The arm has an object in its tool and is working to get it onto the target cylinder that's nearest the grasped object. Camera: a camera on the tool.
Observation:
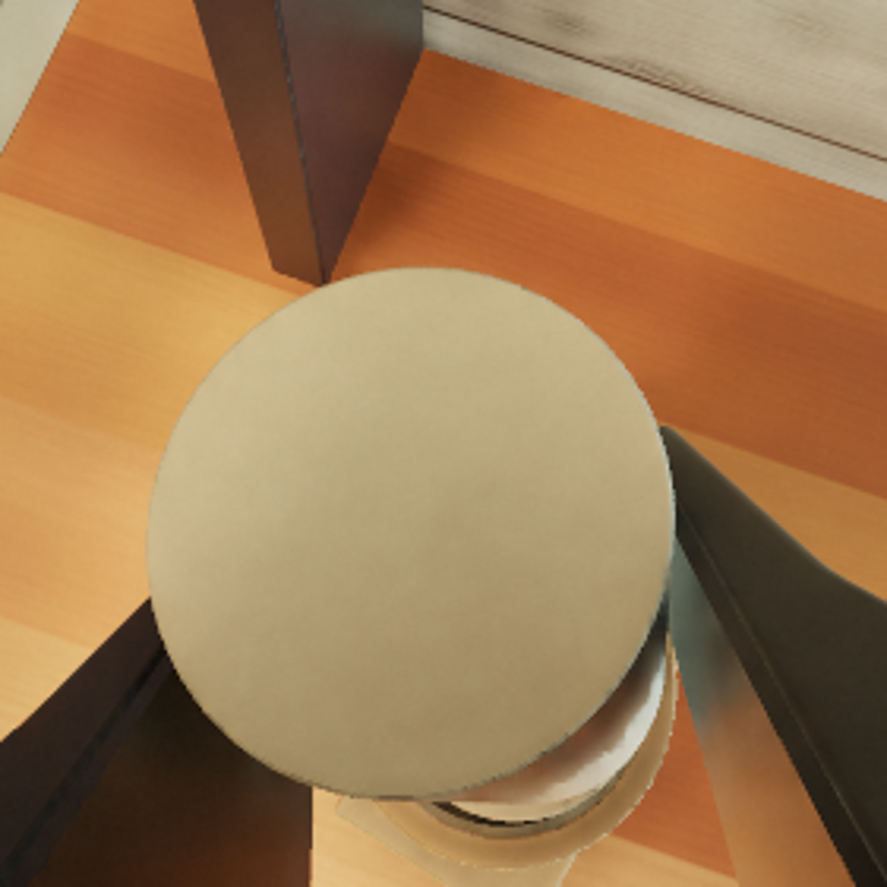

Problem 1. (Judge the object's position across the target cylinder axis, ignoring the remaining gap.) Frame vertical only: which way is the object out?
Toward the top
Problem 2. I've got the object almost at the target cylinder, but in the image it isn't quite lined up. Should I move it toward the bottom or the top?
bottom
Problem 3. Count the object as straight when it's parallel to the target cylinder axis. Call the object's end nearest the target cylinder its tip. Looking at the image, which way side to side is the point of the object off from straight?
Right
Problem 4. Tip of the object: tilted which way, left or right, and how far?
7° to the right
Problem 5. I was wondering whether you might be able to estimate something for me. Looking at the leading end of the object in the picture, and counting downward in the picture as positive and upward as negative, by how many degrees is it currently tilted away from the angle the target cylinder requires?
+3°
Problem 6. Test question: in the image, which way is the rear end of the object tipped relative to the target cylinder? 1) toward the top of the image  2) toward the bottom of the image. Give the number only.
1
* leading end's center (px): [533, 663]
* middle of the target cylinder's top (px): [518, 682]
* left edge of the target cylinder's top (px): [387, 682]
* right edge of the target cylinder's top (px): [648, 682]
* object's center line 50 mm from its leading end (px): [485, 606]
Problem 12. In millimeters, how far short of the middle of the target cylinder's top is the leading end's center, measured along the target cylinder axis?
Unclear from nearly end-on: roughly 0 to 18 mm. A side view would help.
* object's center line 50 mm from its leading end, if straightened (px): [561, 646]
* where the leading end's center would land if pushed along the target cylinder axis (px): [532, 663]
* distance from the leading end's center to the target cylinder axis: 2.5 mm
